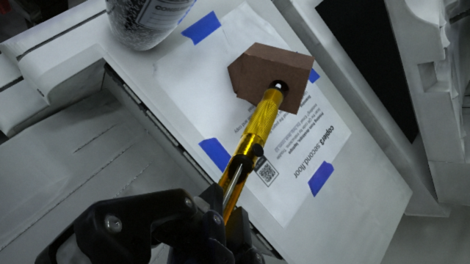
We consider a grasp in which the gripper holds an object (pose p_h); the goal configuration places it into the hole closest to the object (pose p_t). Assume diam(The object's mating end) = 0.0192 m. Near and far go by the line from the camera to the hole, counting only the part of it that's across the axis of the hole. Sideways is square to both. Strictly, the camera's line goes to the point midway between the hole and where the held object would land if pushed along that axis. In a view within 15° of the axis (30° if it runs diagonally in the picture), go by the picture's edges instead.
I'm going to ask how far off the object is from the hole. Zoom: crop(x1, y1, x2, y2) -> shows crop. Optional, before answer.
crop(240, 40, 340, 140)
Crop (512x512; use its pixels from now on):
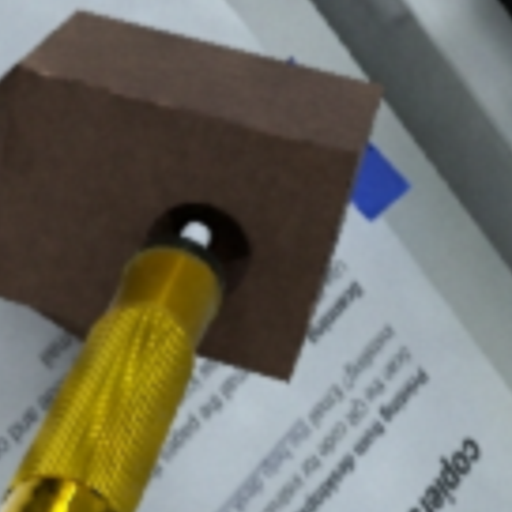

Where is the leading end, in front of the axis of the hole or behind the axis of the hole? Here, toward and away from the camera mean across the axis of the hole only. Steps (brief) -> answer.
Leading end at (196, 233), hole at (196, 253)
Gap along the axis ≈ 9.8 mm
Pushed straight in, it lands at (206, 216)
Its miss has a component of 37.4 px toward the viewer
Scale that way ≈ 4.43 px/mm
Offset = 37.4 / 4.43 = 8.4 mm
Answer: In front

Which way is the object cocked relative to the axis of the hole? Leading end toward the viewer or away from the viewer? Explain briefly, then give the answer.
Leading end at (196, 233)
50 mm back along its center line: (134, 367)
If it were straight, that would be at (136, 338)
The difference has a component of 26.9 px away from the viewer
At about 4.94 px/mm, that's 26.9 / 4.94 = 5.4 mm
Its tail end leans asin(5.4 / 50) = 6° that way, so its leading end points toward the viewer
Answer: Toward

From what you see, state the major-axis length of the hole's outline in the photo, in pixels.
107

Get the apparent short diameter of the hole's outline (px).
98

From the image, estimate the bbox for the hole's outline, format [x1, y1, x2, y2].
[144, 202, 250, 303]

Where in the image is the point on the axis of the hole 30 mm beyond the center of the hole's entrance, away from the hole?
(164, 312)

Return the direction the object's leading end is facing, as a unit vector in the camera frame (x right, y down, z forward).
[0.33, -0.59, 0.74]

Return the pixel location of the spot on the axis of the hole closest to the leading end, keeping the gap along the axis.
(186, 271)
